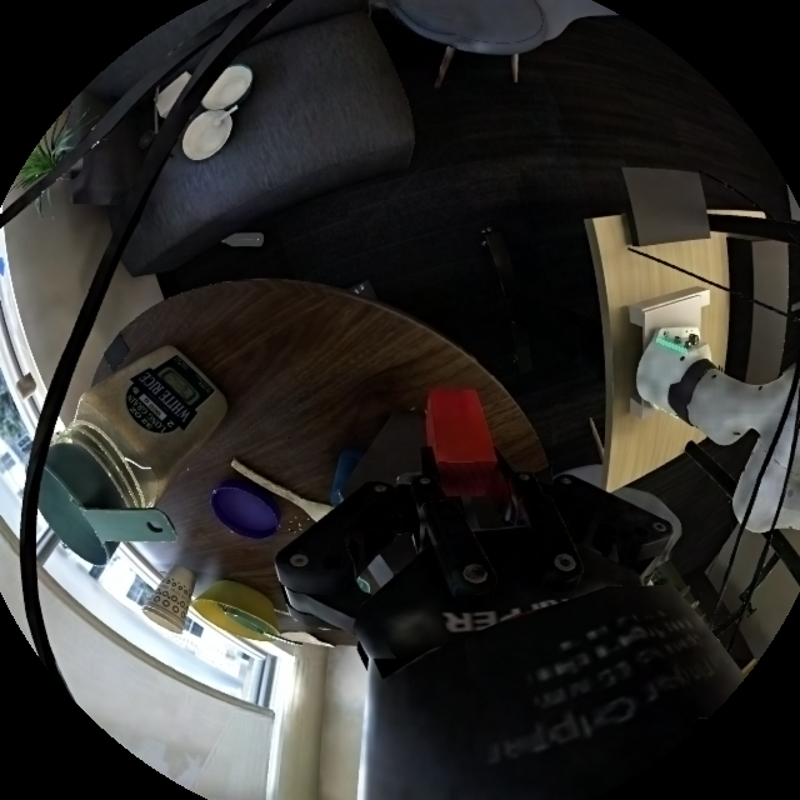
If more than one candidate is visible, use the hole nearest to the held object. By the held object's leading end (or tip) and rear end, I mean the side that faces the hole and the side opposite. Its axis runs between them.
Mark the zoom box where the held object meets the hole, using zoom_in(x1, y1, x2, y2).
zoom_in(330, 360, 540, 570)
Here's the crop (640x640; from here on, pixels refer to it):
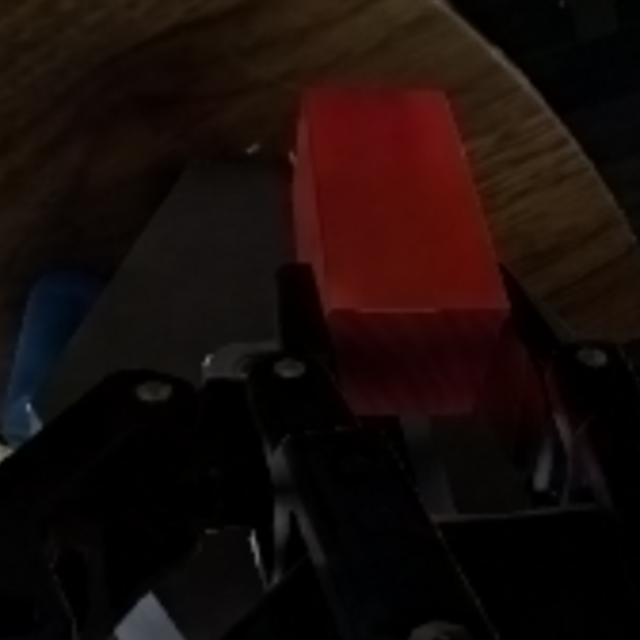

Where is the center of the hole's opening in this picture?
[353, 409]

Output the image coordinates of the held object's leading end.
[373, 293]

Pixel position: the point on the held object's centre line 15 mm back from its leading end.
[384, 239]

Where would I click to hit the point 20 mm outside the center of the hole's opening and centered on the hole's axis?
[367, 336]

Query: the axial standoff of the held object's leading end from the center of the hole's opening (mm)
26.6

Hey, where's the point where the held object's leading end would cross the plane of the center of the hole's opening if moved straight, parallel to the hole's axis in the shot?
[355, 392]

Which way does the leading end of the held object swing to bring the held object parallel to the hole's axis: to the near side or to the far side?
Near side

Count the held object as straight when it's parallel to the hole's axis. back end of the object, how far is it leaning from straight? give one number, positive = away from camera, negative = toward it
-12°

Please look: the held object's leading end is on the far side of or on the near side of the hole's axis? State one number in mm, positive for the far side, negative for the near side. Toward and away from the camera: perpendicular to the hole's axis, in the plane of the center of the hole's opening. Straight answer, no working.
5.5
